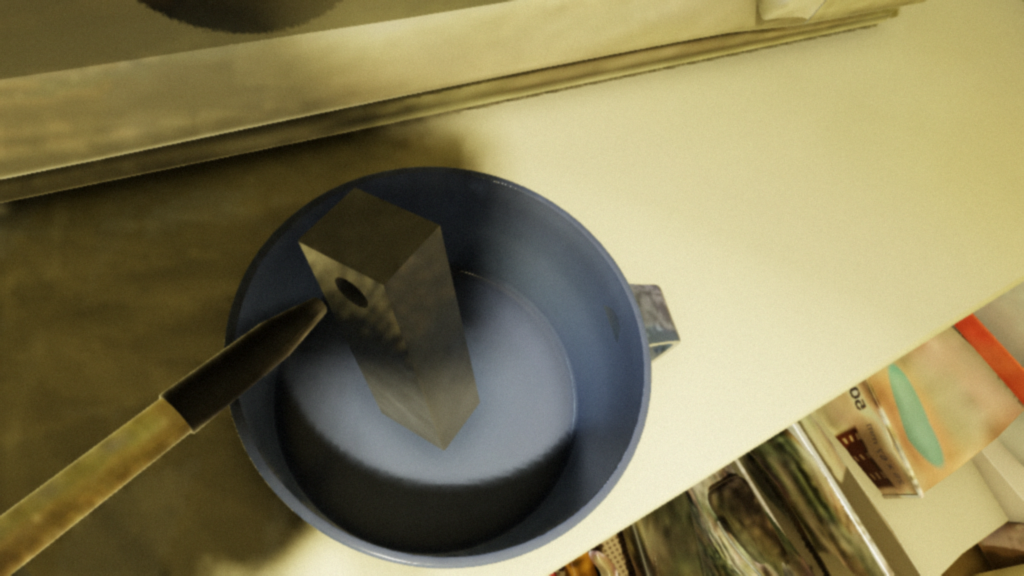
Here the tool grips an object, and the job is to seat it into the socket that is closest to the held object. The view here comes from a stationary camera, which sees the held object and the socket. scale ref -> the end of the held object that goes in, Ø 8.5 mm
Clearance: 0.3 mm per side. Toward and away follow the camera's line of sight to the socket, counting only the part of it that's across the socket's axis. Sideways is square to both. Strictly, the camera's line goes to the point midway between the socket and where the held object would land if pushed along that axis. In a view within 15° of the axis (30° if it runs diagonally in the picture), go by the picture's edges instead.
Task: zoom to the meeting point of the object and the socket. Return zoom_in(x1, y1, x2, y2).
zoom_in(160, 250, 380, 470)
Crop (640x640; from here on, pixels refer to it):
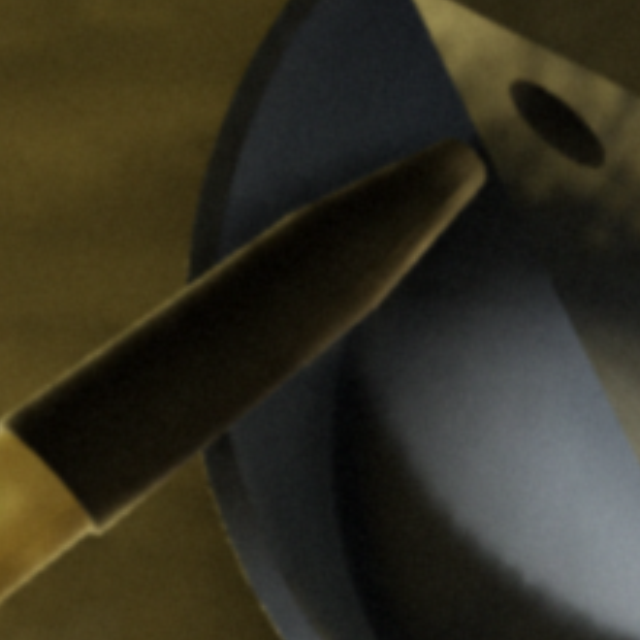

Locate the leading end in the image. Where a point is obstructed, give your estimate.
(467, 158)

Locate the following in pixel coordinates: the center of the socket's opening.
(557, 124)

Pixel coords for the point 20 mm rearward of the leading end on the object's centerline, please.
(235, 336)

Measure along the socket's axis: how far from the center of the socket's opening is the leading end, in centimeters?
0.7 cm

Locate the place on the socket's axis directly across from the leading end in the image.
(491, 192)

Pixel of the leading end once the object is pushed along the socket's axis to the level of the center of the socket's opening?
(535, 89)

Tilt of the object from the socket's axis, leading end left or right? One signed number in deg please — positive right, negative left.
7

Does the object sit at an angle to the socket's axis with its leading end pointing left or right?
right

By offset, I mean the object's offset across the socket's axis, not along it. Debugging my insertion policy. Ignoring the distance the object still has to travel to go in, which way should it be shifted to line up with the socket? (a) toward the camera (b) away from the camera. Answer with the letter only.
b

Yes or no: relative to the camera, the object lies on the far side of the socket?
No

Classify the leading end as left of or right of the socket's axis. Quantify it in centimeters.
0.3 cm left

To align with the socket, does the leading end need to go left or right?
right

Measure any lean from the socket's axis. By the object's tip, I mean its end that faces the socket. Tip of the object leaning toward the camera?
No
